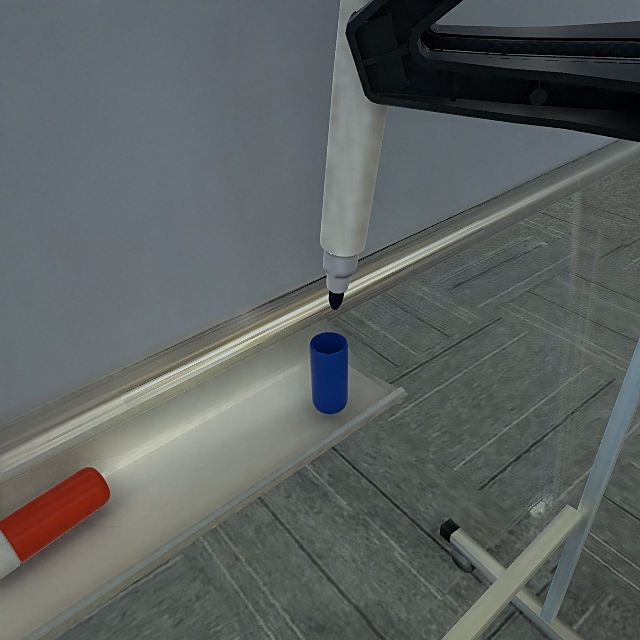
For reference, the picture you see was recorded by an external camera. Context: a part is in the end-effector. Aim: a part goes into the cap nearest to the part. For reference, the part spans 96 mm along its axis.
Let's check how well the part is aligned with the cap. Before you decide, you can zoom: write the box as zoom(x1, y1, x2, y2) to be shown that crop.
zoom(270, 170, 490, 390)
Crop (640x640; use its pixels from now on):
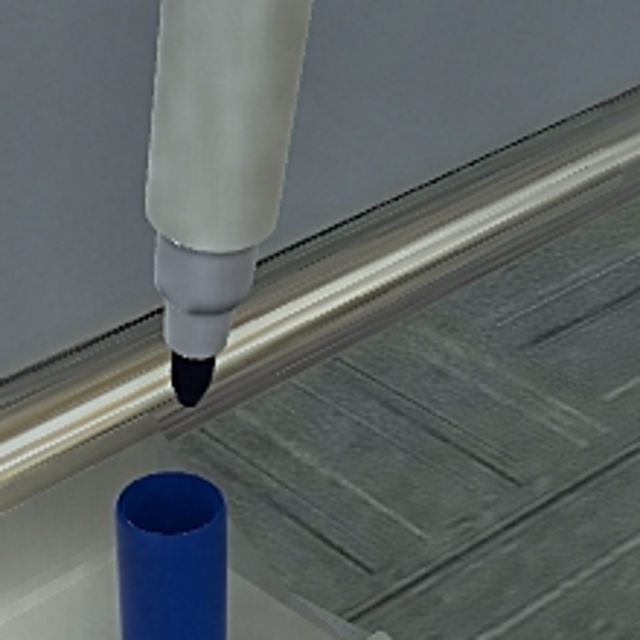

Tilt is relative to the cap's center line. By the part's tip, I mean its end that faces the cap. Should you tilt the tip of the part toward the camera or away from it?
toward

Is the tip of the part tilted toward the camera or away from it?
away

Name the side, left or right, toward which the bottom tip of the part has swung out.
left

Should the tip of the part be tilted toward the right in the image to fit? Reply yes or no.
yes

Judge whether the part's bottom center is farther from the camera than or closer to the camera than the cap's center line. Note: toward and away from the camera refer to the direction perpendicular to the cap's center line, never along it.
Closer

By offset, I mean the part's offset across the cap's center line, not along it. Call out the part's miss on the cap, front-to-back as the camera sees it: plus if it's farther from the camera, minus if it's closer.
-1 mm
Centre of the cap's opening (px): (170,503)
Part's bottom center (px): (187,404)
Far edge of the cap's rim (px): (170,475)
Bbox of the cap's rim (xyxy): [123, 475, 217, 533]
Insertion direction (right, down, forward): [0.01, 0.82, 0.58]
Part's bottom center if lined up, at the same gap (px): (169,398)
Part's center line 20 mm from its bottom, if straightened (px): (188,203)
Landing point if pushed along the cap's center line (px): (187,510)
